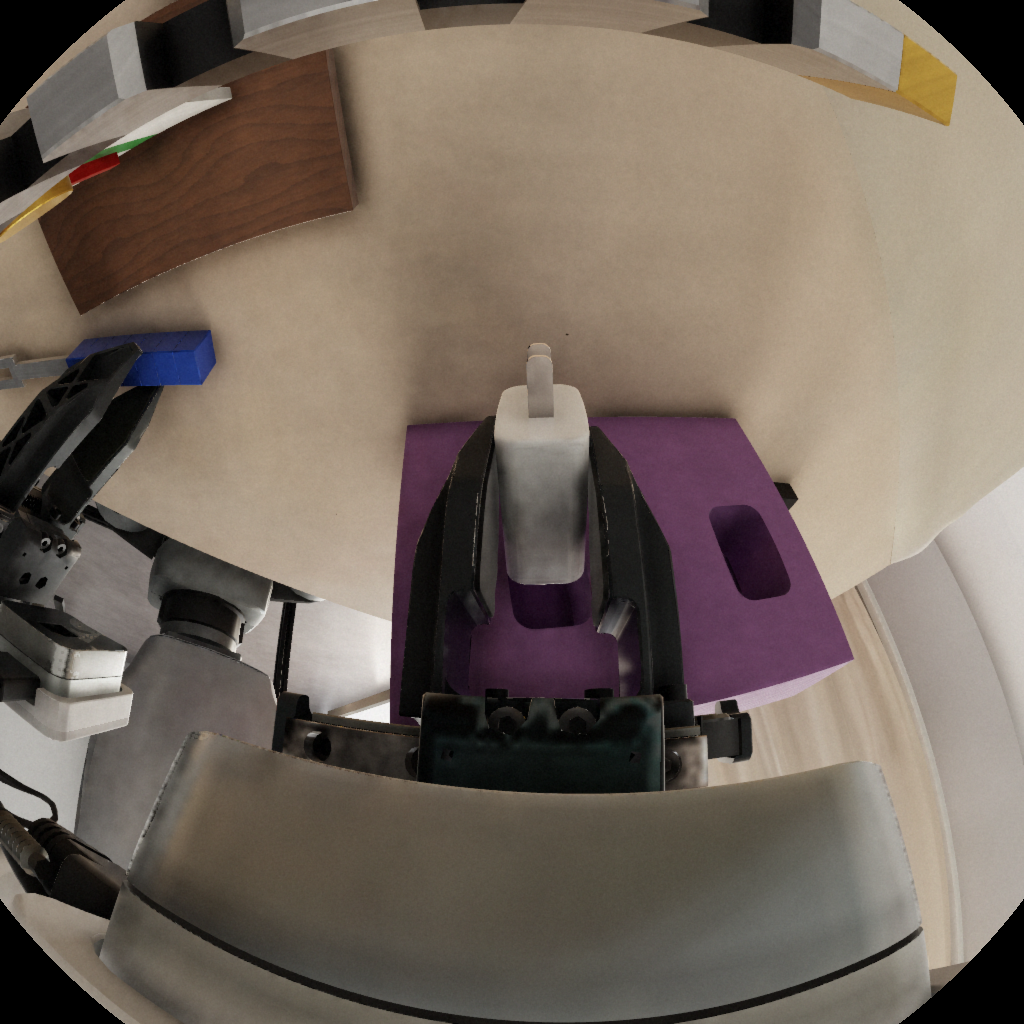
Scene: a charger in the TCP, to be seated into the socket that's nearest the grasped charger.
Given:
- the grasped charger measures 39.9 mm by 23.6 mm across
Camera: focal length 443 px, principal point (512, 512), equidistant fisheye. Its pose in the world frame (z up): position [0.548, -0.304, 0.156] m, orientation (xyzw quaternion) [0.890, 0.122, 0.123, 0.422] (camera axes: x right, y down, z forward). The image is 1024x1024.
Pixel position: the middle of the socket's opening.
(547, 568)
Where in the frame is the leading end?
(544, 541)
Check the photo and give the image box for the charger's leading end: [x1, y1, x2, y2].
[506, 505, 583, 585]
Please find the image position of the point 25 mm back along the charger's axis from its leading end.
(543, 472)
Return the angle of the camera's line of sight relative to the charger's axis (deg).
51.2
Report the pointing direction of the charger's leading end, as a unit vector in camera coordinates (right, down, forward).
[0.06, 0.82, 0.57]
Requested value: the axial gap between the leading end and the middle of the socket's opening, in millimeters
10.4
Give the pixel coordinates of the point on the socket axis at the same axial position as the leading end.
(550, 551)
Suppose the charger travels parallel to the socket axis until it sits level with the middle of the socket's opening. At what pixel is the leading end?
(542, 558)
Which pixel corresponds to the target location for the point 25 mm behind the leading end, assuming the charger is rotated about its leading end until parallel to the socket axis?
(552, 489)
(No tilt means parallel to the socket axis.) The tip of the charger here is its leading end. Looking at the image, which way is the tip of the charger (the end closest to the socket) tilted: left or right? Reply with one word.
right
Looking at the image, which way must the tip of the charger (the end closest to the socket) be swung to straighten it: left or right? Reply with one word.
left
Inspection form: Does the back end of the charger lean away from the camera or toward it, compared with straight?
The back end leans 15.7° away from the camera.
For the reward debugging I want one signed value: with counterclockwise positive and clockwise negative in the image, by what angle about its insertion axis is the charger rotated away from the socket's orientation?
-7.7°
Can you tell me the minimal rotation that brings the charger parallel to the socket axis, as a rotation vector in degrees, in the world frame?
[16, 5, -3]
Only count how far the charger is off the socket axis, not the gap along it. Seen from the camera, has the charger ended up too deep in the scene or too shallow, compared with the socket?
Too deep
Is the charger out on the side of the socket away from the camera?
Yes
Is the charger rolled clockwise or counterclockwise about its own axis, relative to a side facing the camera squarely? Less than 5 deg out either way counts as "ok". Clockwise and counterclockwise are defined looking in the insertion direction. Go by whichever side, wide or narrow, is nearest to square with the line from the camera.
ok
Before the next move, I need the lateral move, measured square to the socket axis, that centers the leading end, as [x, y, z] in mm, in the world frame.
[1.0, 0.3, 3.9]
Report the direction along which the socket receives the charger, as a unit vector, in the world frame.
[0.30, -0.95, 0.00]
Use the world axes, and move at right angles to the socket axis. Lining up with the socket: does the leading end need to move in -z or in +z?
+z
